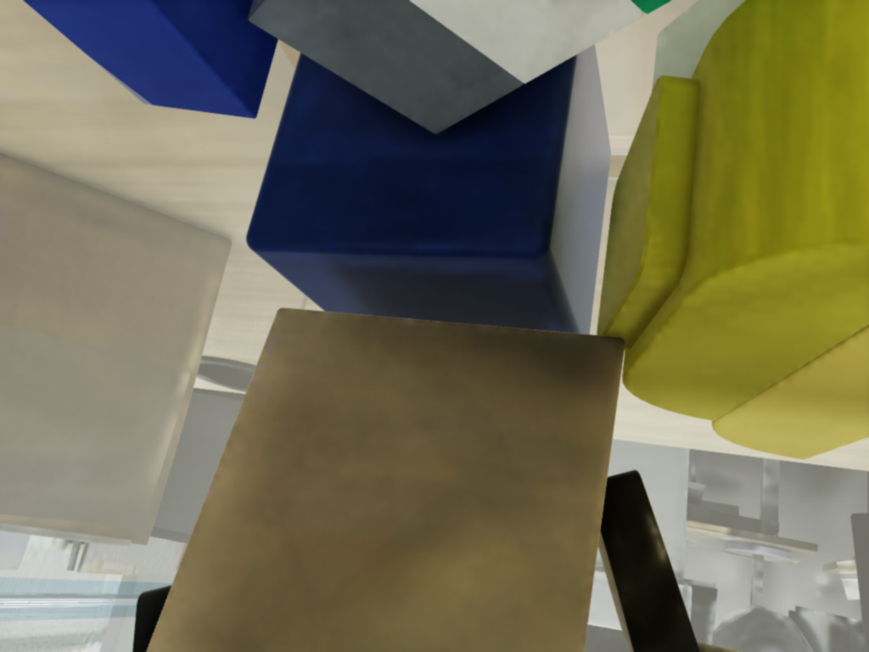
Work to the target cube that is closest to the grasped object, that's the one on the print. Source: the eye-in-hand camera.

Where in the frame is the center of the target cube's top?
(431, 312)

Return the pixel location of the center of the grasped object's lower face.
(458, 390)

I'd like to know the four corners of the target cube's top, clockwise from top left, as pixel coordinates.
(238, 246), (544, 254), (586, 365), (361, 347)

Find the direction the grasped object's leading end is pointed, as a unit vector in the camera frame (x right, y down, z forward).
[0.20, -0.89, 0.42]

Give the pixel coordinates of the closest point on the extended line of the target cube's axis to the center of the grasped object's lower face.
(417, 382)

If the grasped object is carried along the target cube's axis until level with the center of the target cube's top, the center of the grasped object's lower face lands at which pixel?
(471, 318)

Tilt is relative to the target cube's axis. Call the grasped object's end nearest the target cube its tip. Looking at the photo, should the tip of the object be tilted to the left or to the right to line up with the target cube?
To the left.

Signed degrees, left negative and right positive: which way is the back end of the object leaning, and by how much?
-2°

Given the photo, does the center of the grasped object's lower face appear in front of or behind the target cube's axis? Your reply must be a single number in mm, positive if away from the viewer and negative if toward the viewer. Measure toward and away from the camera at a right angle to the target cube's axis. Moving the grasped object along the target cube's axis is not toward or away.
-0.4

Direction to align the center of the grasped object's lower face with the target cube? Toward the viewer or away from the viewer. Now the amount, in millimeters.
0.4 mm away

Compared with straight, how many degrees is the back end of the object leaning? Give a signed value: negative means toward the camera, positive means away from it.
-6°

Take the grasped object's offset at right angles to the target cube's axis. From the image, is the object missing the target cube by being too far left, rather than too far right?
No

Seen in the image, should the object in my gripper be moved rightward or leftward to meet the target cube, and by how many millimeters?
Leftward, 7.5 mm

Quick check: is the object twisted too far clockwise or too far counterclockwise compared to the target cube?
clockwise

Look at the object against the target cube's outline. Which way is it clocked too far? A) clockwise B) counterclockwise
A

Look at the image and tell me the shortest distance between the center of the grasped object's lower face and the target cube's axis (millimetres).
7.5
